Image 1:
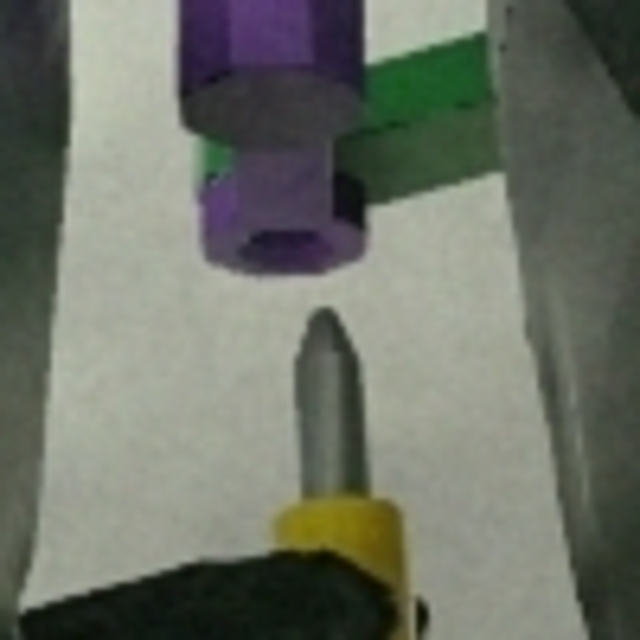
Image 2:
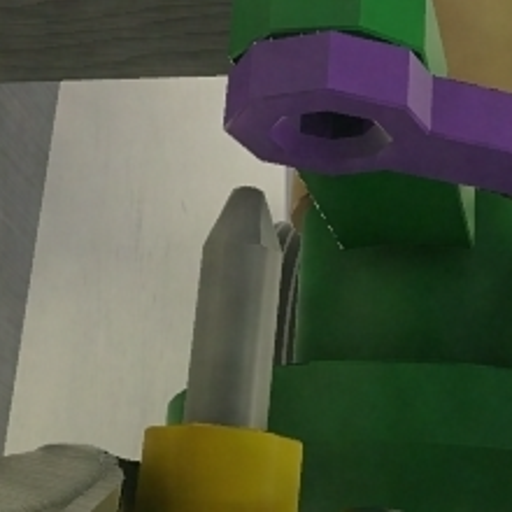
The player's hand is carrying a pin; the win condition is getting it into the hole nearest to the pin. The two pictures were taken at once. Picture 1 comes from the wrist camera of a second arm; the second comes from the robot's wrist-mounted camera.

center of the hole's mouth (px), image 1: (284, 247)
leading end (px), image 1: (323, 310)
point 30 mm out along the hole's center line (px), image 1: (294, 529)
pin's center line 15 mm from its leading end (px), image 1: (333, 446)
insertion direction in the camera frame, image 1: [-0.04, -0.86, 0.51]
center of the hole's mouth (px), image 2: (329, 135)
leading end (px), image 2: (248, 189)
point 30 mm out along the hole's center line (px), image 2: (307, 476)
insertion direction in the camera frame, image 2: [0.06, -0.90, 0.44]
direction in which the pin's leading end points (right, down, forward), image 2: [0.08, -0.91, 0.42]
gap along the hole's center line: 5.0 mm
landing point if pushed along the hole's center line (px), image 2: (253, 138)
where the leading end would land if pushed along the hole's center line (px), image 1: (321, 266)

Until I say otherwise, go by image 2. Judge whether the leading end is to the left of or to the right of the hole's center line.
left

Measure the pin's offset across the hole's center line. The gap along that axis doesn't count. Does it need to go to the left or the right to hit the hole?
right

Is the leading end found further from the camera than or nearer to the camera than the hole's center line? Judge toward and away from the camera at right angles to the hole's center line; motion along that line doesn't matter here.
further

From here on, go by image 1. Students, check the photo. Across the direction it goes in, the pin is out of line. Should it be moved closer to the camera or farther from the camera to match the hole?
Closer

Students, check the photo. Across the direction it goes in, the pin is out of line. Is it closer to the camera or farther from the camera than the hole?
Farther
